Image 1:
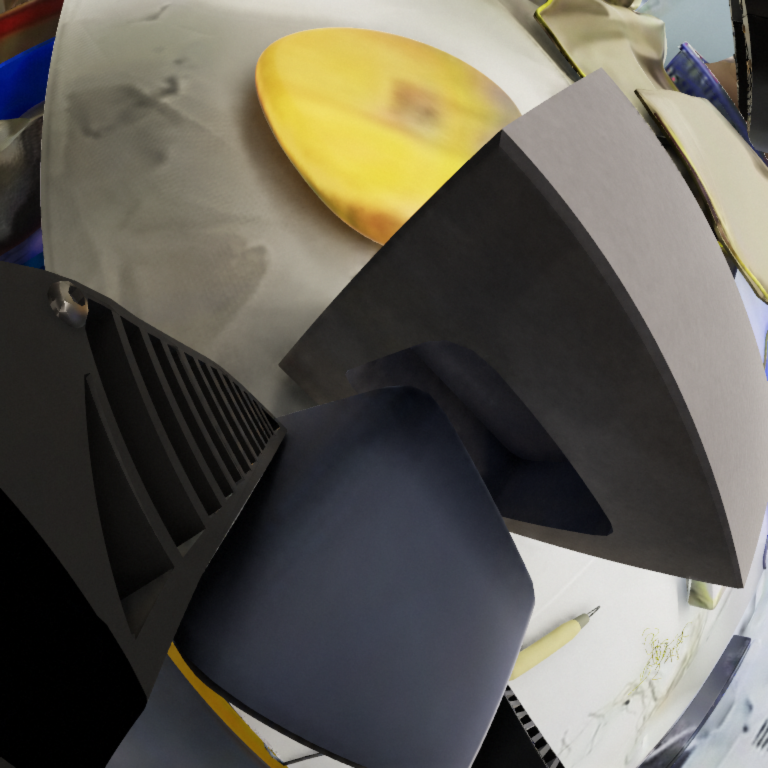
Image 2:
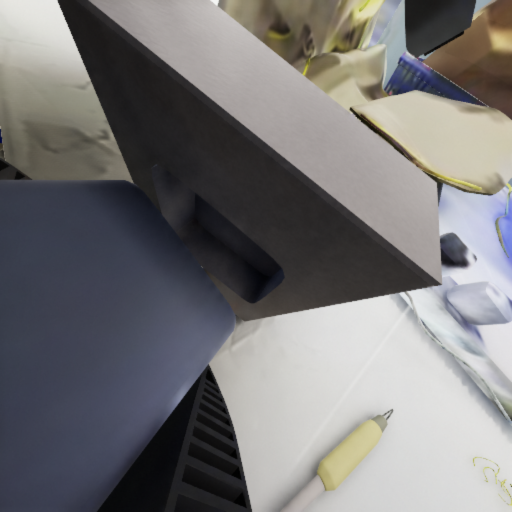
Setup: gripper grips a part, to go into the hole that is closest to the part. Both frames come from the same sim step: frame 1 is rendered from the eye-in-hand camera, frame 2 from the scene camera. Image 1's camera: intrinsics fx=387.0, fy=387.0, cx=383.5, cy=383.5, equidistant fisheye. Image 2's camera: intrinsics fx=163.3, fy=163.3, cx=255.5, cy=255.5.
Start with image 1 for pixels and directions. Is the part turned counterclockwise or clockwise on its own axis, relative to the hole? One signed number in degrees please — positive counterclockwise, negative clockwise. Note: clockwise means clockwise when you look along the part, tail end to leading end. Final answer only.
-8
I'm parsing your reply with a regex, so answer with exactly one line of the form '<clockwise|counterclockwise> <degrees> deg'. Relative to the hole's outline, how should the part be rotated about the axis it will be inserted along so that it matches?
counterclockwise 8 deg
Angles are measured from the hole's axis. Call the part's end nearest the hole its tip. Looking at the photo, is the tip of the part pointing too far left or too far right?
It's pointing too far left.
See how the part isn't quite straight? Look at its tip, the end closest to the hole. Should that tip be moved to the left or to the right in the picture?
Right
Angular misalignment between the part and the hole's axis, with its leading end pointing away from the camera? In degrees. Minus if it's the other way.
+23
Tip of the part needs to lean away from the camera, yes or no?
No
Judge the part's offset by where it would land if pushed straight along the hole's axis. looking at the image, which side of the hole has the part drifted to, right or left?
left
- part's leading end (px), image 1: (398, 515)
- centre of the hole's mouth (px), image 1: (474, 455)
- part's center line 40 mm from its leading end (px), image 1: (287, 666)
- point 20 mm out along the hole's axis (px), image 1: (424, 525)
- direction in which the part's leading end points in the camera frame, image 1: [0.51, -0.53, 0.68]
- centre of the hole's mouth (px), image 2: (213, 253)
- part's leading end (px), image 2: (168, 282)
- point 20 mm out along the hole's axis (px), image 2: (181, 285)
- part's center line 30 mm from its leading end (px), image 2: (69, 338)
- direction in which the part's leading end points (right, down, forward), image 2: [0.48, -0.38, 0.79]
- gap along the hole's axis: 21.6 mm
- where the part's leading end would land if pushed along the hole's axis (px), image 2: (204, 248)
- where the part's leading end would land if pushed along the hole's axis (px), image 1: (453, 440)
